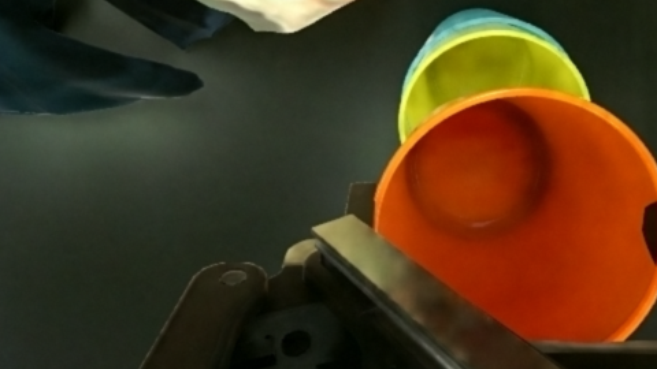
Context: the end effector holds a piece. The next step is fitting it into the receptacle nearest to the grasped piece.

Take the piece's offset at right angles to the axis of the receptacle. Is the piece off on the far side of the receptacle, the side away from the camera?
Yes
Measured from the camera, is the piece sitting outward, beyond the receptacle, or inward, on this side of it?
Outward
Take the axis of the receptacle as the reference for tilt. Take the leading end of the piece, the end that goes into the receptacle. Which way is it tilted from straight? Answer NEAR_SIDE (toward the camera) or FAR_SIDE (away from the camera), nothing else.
FAR_SIDE
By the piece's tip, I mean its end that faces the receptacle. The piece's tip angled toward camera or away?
away
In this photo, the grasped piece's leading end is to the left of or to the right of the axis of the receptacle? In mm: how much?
Left, 10.8 mm
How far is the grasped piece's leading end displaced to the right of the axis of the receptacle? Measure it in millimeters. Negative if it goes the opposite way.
-10.8
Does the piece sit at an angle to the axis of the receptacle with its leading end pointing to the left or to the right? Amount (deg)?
Left, 6°
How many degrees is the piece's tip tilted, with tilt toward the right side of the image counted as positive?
-6°
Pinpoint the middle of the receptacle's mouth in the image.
[494, 124]
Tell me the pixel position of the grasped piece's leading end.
[476, 165]
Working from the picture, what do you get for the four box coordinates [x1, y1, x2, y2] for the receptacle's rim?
[404, 36, 586, 204]
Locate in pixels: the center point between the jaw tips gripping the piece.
[504, 202]
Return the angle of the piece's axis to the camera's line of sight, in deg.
15°
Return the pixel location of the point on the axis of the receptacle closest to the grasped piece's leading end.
[497, 134]
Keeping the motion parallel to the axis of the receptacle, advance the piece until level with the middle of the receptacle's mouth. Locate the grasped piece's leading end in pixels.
[474, 154]
